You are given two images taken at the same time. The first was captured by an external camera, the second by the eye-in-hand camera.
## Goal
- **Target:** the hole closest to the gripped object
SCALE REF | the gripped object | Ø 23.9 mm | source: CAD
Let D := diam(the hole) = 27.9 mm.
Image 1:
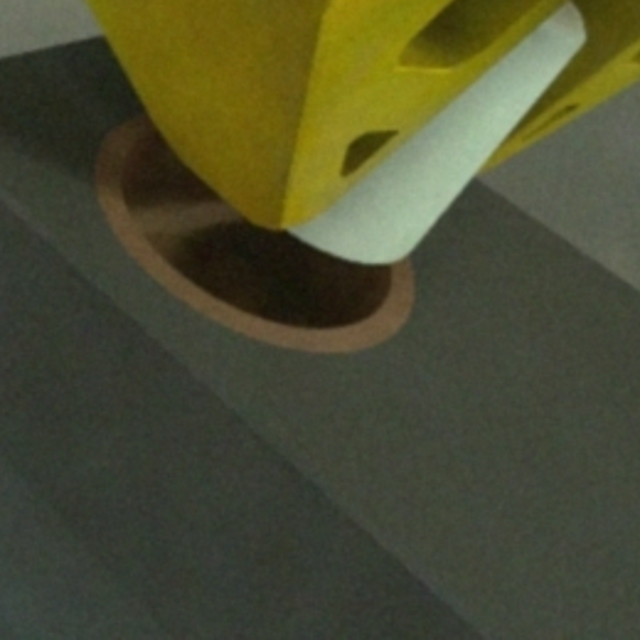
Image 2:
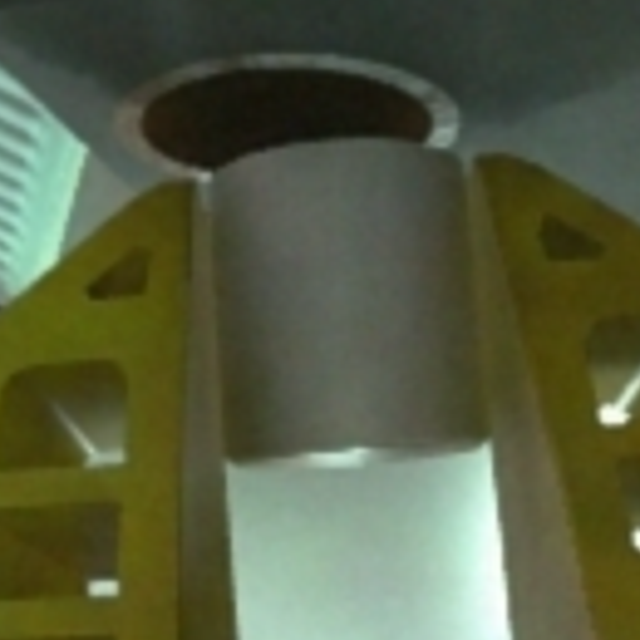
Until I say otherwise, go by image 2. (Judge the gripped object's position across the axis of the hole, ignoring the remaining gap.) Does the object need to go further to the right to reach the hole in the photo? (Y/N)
N
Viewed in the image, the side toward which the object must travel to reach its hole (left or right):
Left
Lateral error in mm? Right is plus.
5 mm
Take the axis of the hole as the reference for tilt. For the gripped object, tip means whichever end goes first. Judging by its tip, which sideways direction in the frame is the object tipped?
Left
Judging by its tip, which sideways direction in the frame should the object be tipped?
Right
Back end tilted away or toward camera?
away
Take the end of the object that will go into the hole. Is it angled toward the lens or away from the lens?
Toward the lens
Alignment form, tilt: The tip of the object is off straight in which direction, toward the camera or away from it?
The tip is off straight by 5° toward the camera.
